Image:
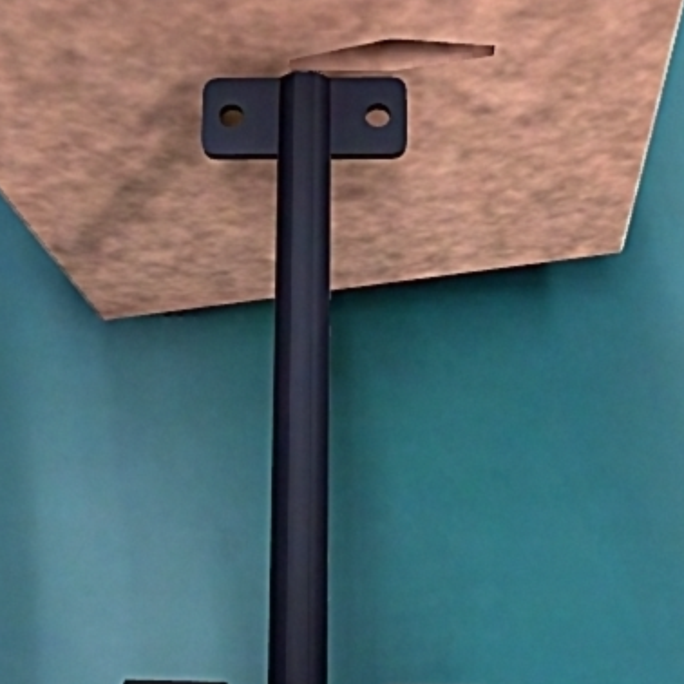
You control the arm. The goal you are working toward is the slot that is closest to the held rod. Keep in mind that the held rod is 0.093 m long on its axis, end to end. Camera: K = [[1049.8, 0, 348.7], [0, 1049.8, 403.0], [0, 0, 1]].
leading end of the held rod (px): (304, 78)
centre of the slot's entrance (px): (391, 55)
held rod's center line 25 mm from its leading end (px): (301, 349)
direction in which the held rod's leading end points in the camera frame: [0.00, -0.98, 0.21]
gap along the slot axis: 3.2 mm
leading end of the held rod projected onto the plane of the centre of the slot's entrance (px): (302, 49)
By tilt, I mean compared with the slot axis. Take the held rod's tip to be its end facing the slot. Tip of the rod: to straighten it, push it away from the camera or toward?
Away
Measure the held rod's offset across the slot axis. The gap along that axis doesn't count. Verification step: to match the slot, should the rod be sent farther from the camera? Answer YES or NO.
YES
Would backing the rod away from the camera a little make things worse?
No
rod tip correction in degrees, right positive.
-5
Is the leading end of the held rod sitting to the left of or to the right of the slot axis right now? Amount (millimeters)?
8.0 mm left
